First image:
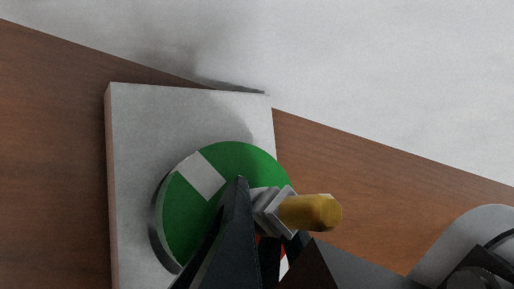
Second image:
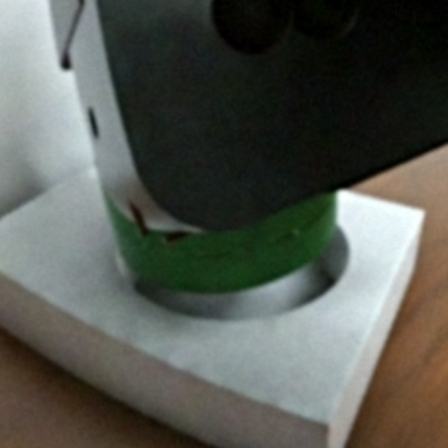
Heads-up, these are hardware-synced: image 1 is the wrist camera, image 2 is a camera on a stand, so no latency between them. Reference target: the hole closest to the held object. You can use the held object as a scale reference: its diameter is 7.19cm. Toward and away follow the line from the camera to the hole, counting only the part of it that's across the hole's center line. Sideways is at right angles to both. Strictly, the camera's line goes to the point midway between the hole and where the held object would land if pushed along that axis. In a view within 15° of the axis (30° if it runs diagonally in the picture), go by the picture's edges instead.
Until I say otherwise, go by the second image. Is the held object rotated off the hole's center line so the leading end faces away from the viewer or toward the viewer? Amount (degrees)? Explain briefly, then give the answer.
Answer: Leading end at (224, 212)
10 mm back along its center line: (221, 185)
If it were straight, that would be at (224, 183)
The difference has a component of 1.4 px toward the viewer
At about 1.48 px/mm, that's 1.4 / 1.48 = 0.9 mm
Its back end leans asin(0.9 / 10) = 5° that way, so its leading end points away from the viewer
=> Away, 5 deg

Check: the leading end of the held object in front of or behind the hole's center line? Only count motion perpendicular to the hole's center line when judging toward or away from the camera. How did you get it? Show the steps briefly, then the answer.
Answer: The second image: leading end at (224, 212), hole at (233, 240)
The first image: leading end at (219, 210), hole at (211, 217)
Let g be the gap along the axis, d the offset away from the second image's camera, and s the offset to the right in the second image
s ≈ -2.7 mm
In the second image it looks 8.6 mm out along the axis: 0.85 g + 0.53 d + 0.01 s = 8.6
In the first image it looks -4.1 mm across the axis (down is positive): -0.7 d + 0.72 s = -4.1
Solving: g = 8.2 mm, d = 3.1 mm
=> Behind

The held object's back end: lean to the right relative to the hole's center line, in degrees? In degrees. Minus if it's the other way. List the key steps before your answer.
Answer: Leading end at (224, 212)
10 mm back along its center line: (221, 185)
If it were straight, that would be at (224, 183)
The difference has a component of 3.0 px to the left
At about 3.23 px/mm, that's 3.0 / 3.23 = 0.9 mm
Its back end leans asin(0.9 / 10) = 5° that way, so its leading end points to the right
=> -5
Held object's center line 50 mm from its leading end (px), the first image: (253, 211)
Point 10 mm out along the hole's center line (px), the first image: (219, 217)
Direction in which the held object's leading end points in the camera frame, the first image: [-0.41, 0.18, 0.89]
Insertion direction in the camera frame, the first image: [-0.53, 0.15, 0.83]
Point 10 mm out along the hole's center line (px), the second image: (232, 212)
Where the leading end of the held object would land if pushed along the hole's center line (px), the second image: (224, 235)
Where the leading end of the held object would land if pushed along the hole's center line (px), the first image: (213, 210)
